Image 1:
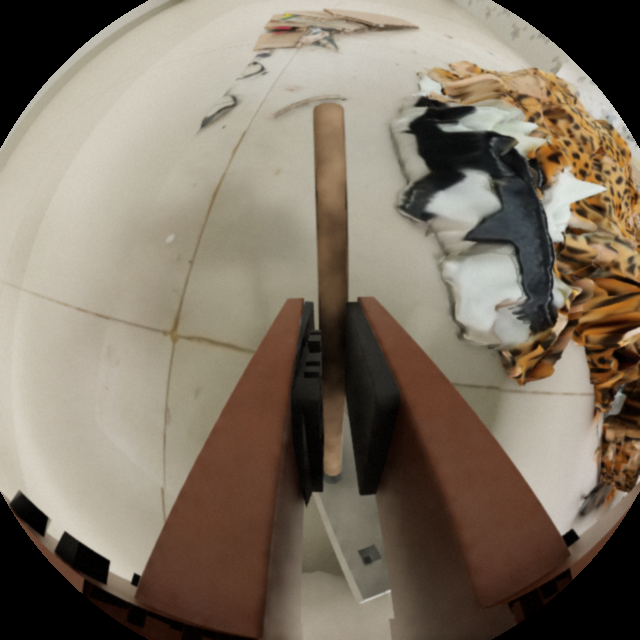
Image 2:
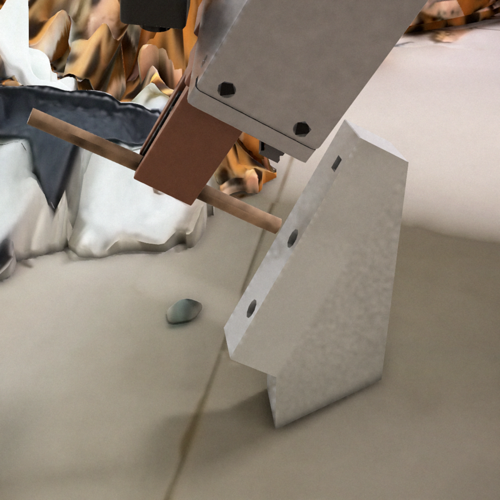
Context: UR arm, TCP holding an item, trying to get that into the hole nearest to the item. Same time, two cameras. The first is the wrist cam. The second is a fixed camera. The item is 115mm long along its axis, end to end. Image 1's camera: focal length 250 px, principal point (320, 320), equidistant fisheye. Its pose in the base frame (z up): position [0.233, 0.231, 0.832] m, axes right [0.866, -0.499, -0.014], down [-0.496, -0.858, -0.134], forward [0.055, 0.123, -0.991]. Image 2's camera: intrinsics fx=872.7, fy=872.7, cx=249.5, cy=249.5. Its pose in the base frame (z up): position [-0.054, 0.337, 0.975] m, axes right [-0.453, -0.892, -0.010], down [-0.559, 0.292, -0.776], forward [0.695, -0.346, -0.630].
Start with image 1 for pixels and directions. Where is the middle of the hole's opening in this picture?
(332, 475)
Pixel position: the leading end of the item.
(332, 468)
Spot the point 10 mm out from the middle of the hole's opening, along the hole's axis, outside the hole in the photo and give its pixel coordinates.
(332, 462)
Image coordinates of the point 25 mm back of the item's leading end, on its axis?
(332, 425)
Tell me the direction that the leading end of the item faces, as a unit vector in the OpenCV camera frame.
[0.03, 0.93, 0.36]
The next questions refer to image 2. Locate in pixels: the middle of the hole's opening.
(292, 238)
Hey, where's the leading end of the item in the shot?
(278, 226)
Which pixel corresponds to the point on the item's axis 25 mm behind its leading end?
(227, 204)
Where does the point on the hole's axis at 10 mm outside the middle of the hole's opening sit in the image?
(273, 229)
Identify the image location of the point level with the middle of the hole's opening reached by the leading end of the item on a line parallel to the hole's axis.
(295, 234)
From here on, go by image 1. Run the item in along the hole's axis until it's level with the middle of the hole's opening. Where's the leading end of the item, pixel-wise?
(332, 480)
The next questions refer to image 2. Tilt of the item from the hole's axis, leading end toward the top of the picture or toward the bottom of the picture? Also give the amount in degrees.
up, 1°
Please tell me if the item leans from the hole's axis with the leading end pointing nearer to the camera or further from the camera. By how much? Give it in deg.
nearer, 1°
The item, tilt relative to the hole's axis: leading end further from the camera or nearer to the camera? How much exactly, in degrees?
nearer, 1°
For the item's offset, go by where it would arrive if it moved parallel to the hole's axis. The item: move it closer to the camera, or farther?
Farther
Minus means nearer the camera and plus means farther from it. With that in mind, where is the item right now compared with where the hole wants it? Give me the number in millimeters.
-1.4 mm
